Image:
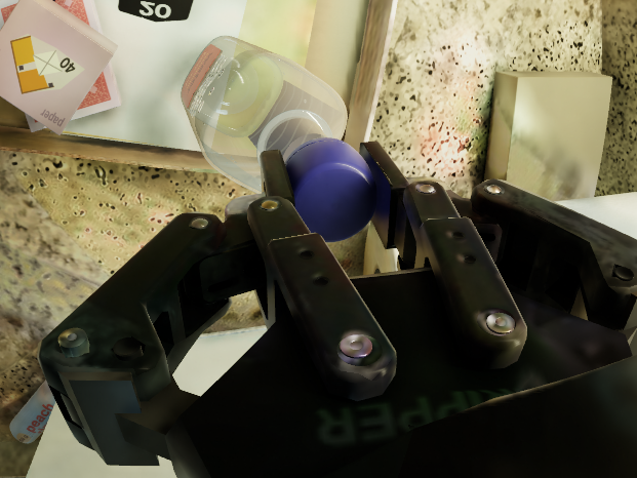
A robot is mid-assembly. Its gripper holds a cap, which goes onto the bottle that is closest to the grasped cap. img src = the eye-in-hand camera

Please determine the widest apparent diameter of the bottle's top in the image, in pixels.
61
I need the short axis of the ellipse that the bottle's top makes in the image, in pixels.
54
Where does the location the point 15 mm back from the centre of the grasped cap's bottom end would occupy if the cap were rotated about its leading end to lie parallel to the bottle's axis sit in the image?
[338, 191]
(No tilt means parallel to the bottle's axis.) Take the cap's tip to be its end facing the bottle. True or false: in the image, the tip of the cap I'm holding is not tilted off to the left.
True
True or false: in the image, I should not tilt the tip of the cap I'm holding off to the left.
False
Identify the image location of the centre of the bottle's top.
[310, 163]
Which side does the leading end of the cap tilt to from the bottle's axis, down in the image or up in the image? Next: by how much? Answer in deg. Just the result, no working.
5° up
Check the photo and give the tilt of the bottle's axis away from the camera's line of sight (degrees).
27
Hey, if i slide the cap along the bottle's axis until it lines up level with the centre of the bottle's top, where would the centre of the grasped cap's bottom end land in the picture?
[306, 160]
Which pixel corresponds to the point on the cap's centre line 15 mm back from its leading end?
[330, 195]
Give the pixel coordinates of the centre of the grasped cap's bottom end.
[321, 175]
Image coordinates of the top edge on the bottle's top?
[312, 133]
